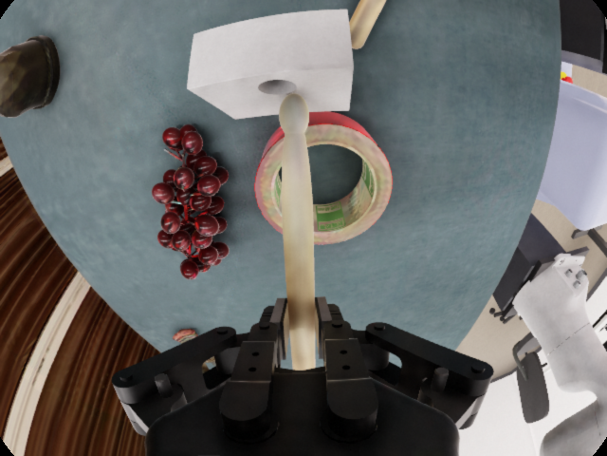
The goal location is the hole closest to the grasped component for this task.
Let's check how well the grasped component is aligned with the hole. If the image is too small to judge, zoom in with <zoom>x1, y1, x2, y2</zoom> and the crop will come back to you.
<zoom>230, 40, 390, 200</zoom>
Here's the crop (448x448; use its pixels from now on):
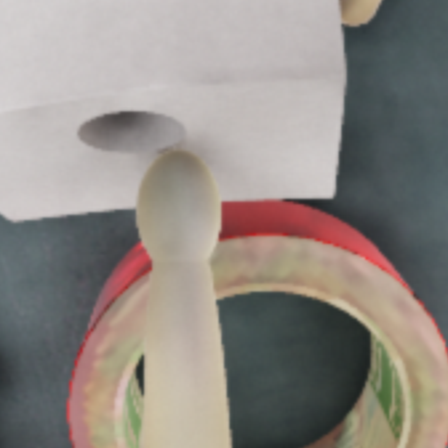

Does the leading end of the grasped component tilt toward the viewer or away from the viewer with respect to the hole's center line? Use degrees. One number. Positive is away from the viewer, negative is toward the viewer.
-9

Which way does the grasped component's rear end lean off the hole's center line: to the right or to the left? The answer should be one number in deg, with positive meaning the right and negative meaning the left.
1

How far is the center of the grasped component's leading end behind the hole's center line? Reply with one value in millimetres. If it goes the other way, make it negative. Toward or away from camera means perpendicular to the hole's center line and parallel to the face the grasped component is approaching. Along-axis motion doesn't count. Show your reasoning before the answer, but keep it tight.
Leading end at x=176, y=149, hole at x=131, y=133
Gap along the axis ≈ 0.4 mm
Pushed straight in, it lands at x=176, y=147
Its miss has a component of 15.1 px away from the viewer
Scale that way ≈ 2.19 px/mm
Offset = 15.1 / 2.19 = 6.9 mm
So: 6.9

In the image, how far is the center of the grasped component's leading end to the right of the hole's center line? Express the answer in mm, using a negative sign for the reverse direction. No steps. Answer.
7.7

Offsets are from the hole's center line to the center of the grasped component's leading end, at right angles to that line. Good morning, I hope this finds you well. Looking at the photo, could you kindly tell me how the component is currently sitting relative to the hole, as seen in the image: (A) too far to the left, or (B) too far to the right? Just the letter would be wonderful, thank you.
B
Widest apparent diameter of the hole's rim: 108 px
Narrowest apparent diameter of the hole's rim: 41 px
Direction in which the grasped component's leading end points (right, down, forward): [-0.03, -0.96, -0.29]
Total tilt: 9°
